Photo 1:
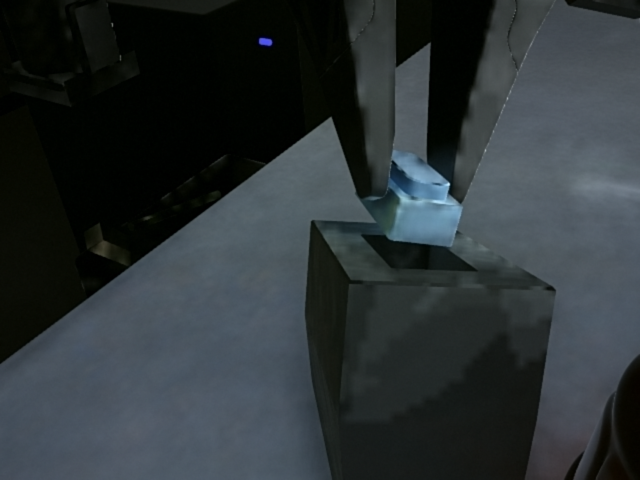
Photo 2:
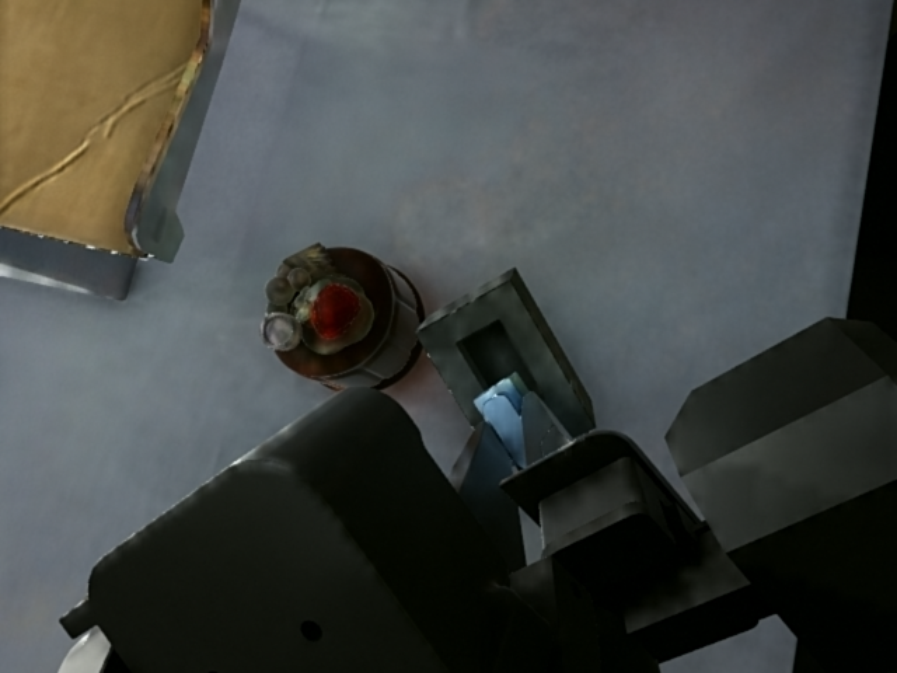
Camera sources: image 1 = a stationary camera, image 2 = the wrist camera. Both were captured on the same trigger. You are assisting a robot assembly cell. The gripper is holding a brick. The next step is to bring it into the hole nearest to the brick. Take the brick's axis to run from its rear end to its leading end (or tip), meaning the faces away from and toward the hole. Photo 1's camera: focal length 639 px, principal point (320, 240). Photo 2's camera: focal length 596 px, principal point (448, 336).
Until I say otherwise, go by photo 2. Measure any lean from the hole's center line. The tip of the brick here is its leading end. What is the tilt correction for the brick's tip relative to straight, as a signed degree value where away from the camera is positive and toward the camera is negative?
-4°
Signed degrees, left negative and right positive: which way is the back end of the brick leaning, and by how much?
-12°
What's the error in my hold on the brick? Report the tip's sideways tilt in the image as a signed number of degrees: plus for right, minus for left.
12°
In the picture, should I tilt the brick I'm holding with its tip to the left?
Yes
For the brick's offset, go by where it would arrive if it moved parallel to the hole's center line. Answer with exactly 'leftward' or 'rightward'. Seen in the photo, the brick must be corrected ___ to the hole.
leftward
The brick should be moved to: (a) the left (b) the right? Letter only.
a
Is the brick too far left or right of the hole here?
right
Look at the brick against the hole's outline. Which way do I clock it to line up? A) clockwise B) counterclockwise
A
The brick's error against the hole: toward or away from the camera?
Away
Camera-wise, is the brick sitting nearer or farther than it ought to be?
farther
